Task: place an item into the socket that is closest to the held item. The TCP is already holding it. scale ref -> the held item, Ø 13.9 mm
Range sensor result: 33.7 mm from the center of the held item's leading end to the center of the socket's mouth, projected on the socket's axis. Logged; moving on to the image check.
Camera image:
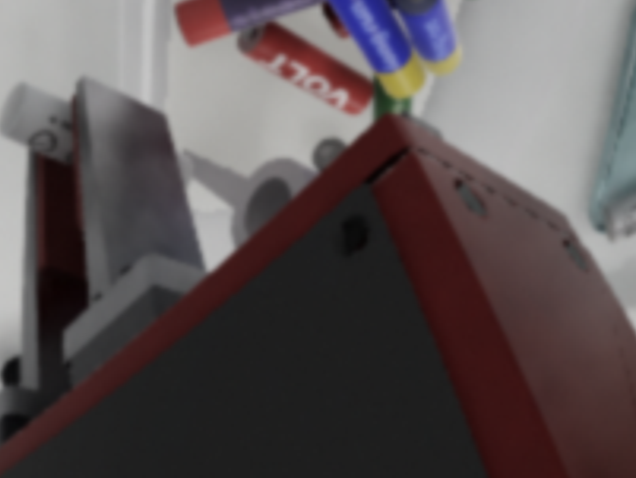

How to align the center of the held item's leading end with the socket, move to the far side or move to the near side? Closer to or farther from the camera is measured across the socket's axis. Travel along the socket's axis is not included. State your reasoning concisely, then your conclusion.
Leading end at (182, 181), socket at (267, 209)
Gap along the axis ≈ 33.7 mm
Pushed straight in, it lands at (276, 219)
Its miss has a component of 12.4 px to the near side
Scale that way ≈ 2.15 px/mm
Offset = 12.4 / 2.15 = 5.8 mm
Answer: far side
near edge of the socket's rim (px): (287, 217)
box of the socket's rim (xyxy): [244, 177, 291, 242]
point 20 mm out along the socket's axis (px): (213, 188)
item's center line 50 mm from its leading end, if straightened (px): (10, 109)
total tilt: 1°
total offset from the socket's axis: 6.0 mm
